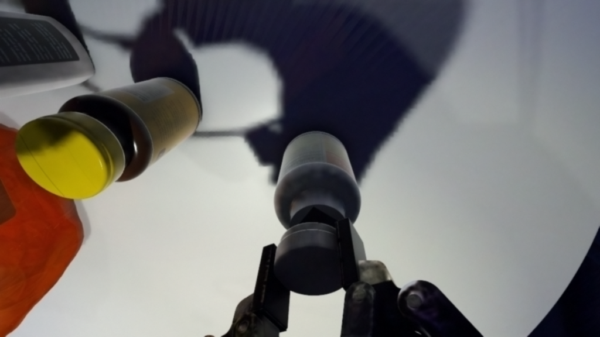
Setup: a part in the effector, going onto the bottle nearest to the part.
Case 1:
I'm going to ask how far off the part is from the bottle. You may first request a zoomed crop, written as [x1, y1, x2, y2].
[260, 170, 370, 280]
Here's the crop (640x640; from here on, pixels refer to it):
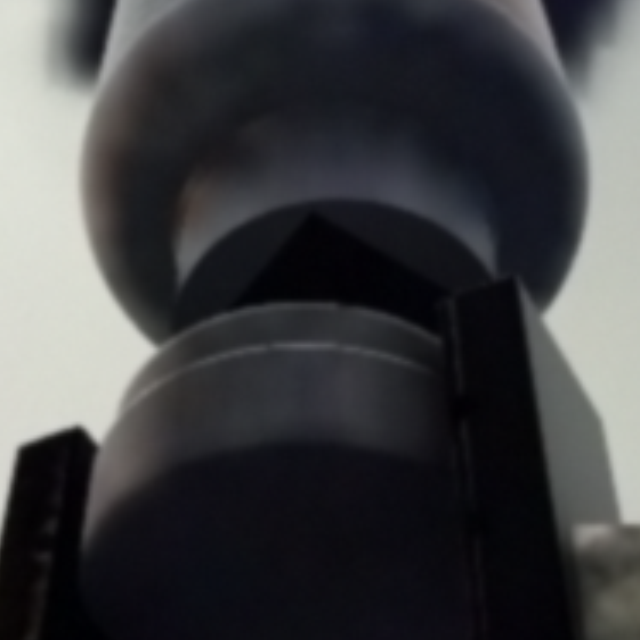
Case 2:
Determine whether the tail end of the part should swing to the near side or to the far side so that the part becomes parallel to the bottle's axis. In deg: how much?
Near side, 7°
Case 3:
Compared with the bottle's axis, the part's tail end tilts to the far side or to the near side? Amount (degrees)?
Far side, 7°
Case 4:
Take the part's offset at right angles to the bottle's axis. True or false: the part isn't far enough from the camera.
False
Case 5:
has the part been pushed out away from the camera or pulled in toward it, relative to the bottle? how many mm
pushed out away from the camera, 7.8 mm
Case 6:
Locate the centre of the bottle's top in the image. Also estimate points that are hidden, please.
(338, 339)
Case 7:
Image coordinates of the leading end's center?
(306, 443)
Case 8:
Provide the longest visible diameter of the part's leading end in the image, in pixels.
385 px
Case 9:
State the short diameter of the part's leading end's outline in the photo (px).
262 px
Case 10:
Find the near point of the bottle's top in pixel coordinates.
(335, 197)
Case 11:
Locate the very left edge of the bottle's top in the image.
(170, 341)
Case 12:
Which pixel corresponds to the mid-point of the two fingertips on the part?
(301, 421)
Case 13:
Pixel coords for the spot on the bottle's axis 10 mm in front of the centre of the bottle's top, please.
(341, 410)
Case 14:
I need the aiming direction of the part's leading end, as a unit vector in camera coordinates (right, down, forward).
[0.04, -0.54, 0.84]
